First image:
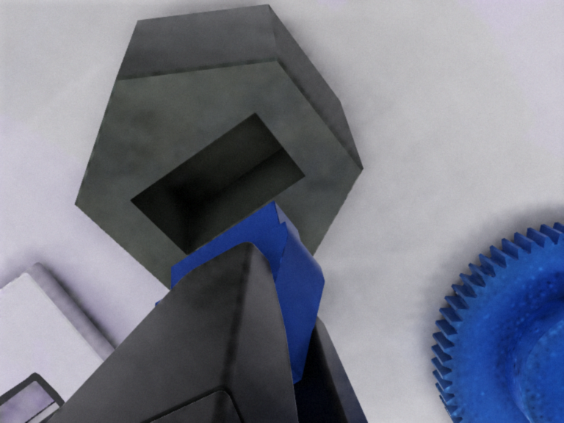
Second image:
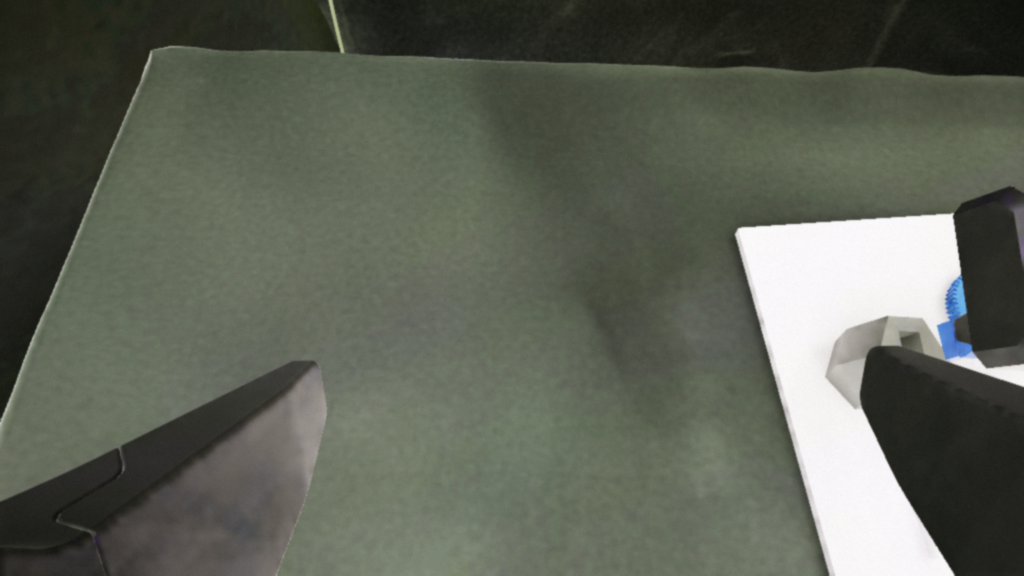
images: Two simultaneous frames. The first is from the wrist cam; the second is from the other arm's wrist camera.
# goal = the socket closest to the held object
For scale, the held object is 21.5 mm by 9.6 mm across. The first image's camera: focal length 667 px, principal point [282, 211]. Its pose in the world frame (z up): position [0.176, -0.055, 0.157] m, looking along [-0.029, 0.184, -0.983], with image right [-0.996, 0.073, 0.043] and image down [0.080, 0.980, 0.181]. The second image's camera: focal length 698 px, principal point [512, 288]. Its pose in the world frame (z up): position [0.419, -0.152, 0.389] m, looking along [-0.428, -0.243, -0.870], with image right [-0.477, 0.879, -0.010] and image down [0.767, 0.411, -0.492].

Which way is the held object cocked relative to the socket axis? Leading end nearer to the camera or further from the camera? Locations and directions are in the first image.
further

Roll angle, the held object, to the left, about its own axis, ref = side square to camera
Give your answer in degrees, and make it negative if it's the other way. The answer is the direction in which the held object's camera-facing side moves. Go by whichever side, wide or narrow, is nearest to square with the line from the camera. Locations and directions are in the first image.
31

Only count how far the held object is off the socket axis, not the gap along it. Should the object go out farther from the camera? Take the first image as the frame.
Yes

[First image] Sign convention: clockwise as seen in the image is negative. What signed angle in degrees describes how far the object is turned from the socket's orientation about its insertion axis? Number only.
-2

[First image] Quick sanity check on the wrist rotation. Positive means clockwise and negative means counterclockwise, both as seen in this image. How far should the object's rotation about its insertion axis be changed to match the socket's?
-2°

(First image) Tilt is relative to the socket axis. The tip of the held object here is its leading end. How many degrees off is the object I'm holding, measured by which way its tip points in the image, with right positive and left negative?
-3°

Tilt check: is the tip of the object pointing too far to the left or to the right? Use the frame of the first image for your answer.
left
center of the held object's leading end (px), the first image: [234, 249]
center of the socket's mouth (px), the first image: [218, 188]
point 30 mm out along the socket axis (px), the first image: [216, 303]
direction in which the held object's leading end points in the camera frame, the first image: [-0.12, -0.52, 0.85]
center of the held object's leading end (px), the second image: [945, 342]
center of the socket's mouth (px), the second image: [914, 355]
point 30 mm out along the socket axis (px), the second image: [965, 343]
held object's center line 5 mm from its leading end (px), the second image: [954, 340]
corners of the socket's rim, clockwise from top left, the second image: [898, 330], [919, 331], [930, 381], [908, 380]
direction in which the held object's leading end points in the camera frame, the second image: [-0.33, 0.35, 0.87]
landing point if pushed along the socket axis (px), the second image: [914, 350]
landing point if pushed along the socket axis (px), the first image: [233, 182]
